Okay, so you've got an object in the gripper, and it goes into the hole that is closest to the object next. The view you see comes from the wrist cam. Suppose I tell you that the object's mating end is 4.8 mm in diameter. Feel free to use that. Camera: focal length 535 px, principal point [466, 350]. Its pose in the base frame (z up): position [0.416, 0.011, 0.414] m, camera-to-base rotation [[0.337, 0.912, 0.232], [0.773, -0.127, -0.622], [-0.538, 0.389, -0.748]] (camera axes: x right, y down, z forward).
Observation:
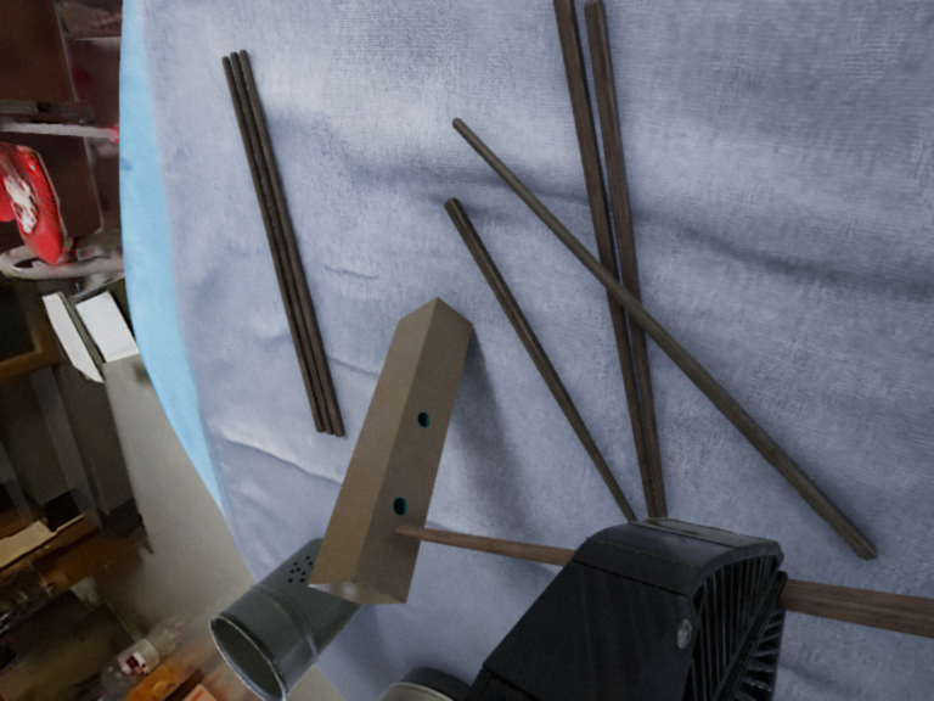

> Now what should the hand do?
Tilt the object's tail end 13° up in the image and 5° closer to the camera, pivoting on its leading end. Shift the object 8.9 mm up in the image and 5.3 mm farther from the camera. Then guide it straight in.
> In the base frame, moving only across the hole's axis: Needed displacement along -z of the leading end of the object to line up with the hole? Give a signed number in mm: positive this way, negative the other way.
8.8
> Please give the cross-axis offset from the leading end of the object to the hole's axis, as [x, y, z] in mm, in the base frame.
[-5.2, -1.2, -8.8]
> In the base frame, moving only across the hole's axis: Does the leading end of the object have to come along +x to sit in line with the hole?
no
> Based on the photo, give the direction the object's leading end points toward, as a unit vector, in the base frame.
[-0.02, -1.00, -0.02]
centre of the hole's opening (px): [400, 506]
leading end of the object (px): [399, 530]
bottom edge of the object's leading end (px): [399, 536]
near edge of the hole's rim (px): [393, 507]
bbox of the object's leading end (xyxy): [394, 523, 403, 536]
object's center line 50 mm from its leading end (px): [502, 547]
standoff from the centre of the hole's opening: 3.9 mm
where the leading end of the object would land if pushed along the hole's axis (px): [393, 531]
